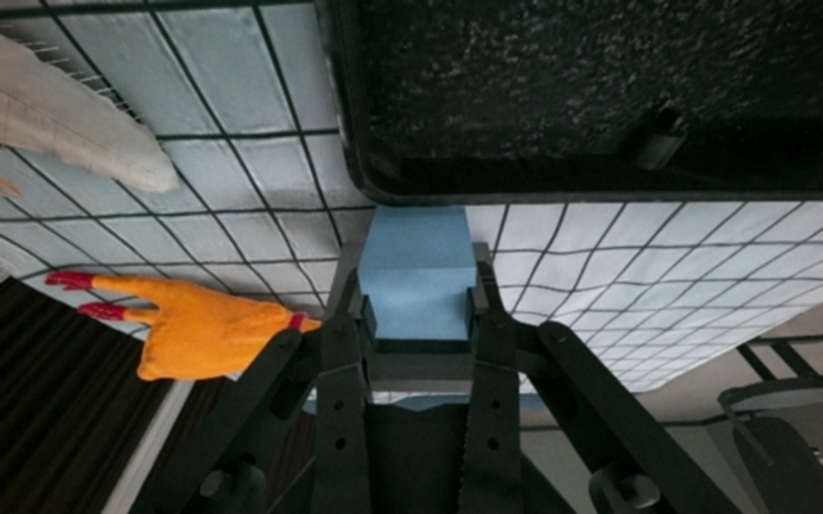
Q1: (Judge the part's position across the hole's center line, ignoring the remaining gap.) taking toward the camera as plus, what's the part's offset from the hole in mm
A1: -2.7 mm
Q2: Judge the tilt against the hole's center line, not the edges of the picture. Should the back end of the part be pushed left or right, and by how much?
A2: Right, 2.2°
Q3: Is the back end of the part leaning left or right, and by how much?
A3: Left, 2.2°
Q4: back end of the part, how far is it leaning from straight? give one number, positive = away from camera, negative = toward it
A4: +8.0°
